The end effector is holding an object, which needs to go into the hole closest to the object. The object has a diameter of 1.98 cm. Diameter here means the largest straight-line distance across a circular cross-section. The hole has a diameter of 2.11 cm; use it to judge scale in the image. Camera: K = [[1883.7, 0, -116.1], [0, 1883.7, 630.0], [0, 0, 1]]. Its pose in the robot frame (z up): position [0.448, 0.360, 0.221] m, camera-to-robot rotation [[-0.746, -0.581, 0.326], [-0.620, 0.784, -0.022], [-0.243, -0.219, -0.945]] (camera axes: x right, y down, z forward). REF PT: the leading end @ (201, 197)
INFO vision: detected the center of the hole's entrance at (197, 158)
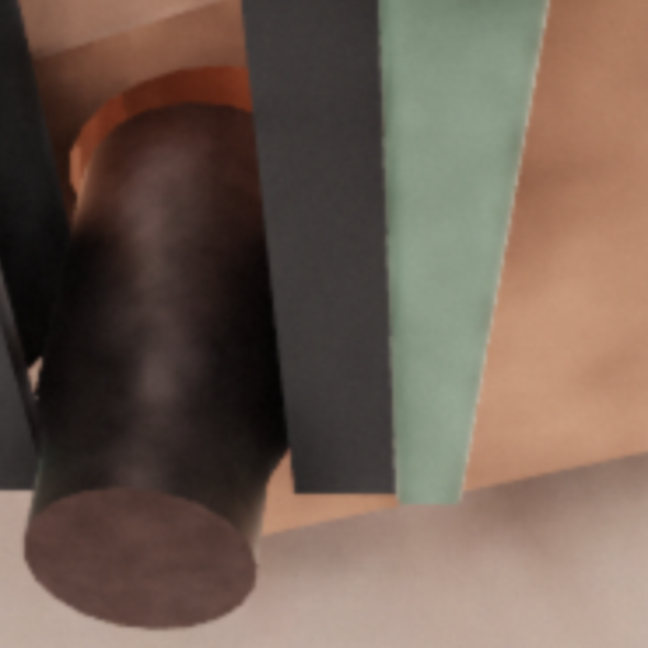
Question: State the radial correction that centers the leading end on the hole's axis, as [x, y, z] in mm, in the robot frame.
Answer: [0.1, -0.1, 0.6]

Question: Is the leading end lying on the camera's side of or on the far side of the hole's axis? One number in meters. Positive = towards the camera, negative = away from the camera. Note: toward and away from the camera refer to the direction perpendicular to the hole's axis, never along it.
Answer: -0.0006

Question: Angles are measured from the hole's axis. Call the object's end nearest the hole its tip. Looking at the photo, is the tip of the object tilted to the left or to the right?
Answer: To the right.

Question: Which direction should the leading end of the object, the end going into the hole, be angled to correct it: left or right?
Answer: left

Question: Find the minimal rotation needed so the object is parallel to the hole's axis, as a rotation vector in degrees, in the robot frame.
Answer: [-4, -8, 11]

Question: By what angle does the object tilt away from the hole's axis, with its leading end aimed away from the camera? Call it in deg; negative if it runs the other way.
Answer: 8

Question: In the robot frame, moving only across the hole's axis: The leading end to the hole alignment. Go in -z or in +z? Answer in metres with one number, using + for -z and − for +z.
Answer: -0.0006

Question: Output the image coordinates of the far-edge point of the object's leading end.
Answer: (208, 284)

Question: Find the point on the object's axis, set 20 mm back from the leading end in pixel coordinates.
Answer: (170, 376)

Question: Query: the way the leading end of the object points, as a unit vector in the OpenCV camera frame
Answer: [0.21, -0.82, 0.54]

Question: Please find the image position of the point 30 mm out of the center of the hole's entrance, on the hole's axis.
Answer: (232, 460)

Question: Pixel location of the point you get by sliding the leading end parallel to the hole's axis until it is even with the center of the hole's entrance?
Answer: (197, 163)

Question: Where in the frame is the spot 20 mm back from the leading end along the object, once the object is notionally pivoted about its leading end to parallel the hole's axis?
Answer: (224, 396)
